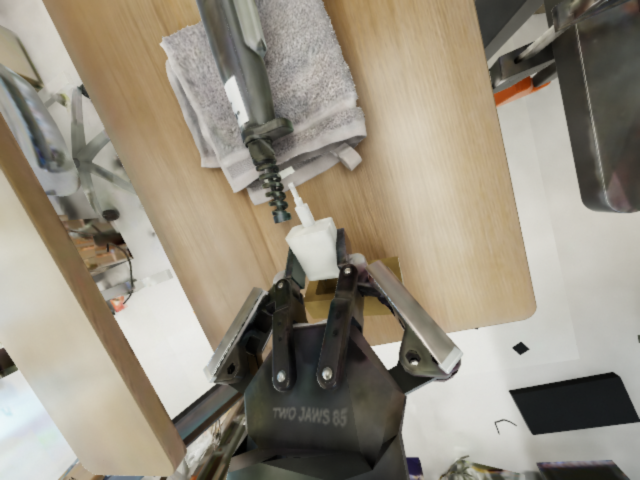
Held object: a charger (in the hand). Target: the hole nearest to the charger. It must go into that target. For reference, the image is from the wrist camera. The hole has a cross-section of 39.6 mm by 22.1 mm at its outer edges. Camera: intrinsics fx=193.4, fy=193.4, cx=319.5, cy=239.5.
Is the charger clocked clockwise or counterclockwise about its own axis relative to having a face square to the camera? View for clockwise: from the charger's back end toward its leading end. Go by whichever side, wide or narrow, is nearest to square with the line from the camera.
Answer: Clockwise
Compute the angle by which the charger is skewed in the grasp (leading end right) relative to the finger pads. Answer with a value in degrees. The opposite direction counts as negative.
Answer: 1.5
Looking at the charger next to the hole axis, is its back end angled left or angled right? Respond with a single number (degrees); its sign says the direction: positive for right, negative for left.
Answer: 0.6
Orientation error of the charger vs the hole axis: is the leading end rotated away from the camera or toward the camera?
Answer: Toward
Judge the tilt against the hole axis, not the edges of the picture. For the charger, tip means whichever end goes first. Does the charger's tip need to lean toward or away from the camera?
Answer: It needs to lean away from the camera.
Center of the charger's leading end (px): (333, 278)
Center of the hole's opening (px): (335, 283)
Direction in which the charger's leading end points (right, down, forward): [0.38, 0.80, 0.47]
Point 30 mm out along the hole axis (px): (324, 261)
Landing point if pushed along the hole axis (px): (336, 285)
